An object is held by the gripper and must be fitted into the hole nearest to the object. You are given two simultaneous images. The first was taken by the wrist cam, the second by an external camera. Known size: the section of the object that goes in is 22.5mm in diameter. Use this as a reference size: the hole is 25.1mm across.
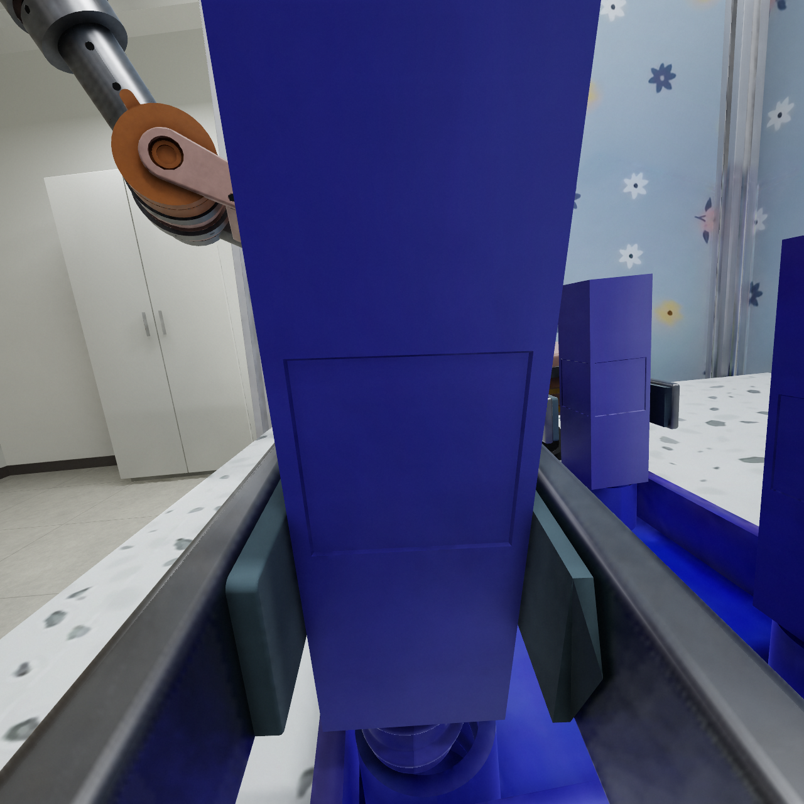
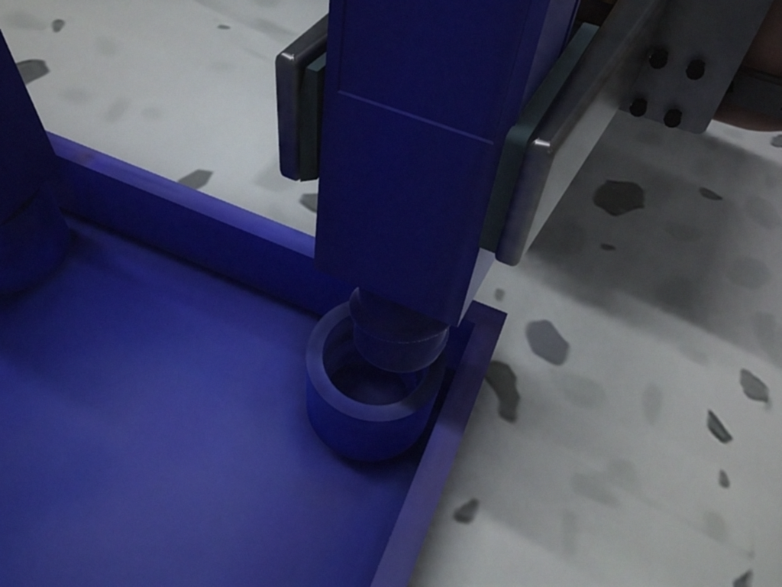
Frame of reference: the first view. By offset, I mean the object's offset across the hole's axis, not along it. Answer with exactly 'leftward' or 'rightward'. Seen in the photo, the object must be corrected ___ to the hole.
rightward
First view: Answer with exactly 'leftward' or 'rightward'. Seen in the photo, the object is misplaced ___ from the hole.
leftward
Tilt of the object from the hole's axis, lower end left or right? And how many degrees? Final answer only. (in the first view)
4° left
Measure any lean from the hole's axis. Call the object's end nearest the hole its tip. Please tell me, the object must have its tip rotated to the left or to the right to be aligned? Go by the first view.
To the right.
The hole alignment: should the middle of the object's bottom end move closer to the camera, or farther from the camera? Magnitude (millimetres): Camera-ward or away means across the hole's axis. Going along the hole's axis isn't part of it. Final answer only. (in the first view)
4 mm farther
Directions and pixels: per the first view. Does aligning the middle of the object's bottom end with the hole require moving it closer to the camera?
no
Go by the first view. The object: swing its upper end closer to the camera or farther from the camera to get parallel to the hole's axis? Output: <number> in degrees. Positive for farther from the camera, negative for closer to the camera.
+12
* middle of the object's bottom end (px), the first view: (410, 717)
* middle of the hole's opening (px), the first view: (424, 715)
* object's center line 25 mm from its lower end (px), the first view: (408, 641)
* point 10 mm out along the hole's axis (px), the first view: (420, 679)
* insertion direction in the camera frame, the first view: [0.10, 0.98, 0.20]
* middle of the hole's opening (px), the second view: (376, 355)
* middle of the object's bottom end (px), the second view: (397, 339)
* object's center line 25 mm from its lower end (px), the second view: (414, 256)
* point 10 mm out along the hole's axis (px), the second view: (380, 333)
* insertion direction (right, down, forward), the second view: [-0.10, 0.56, 0.82]
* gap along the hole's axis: 4 mm
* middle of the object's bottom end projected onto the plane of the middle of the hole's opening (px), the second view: (395, 348)
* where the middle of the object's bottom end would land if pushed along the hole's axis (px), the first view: (412, 733)
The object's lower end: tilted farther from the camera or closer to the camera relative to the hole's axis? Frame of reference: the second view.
closer
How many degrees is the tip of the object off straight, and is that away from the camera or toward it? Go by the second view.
13°, toward the camera
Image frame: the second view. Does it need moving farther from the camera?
No.
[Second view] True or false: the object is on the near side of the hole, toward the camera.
False
